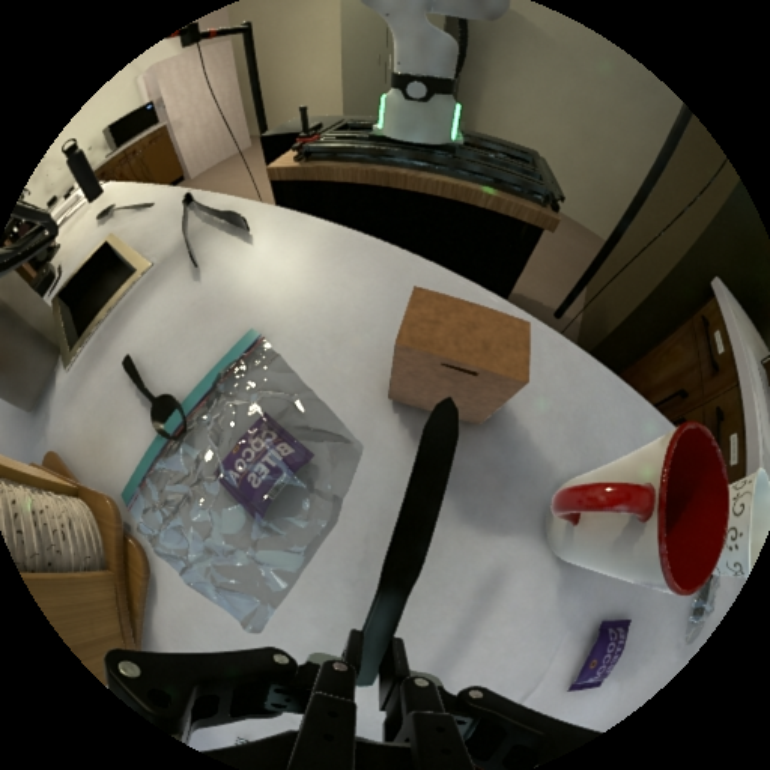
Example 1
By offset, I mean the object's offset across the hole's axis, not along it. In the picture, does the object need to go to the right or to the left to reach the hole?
It needs to go to the right.
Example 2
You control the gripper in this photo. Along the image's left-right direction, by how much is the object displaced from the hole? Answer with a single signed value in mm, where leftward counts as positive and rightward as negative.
+2.0 mm
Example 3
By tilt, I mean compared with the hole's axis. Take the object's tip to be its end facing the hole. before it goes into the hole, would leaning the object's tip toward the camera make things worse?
yes
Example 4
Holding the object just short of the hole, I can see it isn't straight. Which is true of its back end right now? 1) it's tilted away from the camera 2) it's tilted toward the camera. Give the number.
1
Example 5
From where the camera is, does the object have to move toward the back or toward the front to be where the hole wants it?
back
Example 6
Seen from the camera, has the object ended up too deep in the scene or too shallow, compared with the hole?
Too shallow
